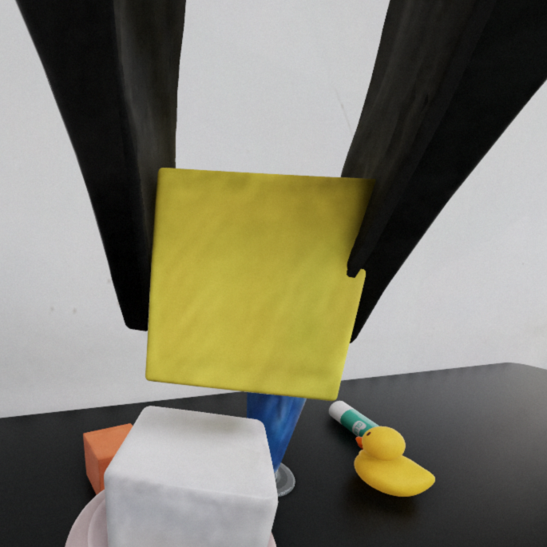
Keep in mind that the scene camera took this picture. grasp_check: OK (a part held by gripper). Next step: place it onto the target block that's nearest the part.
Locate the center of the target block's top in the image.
(197, 439)
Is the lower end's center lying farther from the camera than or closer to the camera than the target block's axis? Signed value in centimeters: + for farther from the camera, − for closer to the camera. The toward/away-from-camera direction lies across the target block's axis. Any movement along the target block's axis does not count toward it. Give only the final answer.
+0.8
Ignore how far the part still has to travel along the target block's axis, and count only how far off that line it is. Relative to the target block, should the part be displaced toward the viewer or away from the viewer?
Toward the viewer
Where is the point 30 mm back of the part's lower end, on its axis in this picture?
(254, 233)
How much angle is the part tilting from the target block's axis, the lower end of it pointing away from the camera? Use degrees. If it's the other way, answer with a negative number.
-11
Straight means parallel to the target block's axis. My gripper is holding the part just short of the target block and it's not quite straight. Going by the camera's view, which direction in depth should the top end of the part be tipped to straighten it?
Toward the camera
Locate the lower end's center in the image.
(234, 377)
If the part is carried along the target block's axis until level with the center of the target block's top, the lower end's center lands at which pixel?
(227, 426)
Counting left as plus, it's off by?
-7 mm
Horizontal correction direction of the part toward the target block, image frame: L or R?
L
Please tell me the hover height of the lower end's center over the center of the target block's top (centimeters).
1.3 cm
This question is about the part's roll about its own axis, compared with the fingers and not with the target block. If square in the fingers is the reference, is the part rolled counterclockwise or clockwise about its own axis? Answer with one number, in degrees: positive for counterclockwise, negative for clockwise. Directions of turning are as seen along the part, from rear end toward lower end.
+1
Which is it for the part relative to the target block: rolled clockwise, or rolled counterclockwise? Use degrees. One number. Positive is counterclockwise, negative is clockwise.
+1
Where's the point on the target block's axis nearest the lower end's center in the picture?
(202, 386)
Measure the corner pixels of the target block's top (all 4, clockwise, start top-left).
(145, 402), (265, 416), (279, 497), (101, 470)
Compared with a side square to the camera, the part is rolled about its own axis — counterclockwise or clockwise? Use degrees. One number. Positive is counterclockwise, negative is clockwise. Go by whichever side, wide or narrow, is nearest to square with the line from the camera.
+4
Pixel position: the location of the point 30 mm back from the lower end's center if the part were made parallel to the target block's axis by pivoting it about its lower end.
(255, 227)
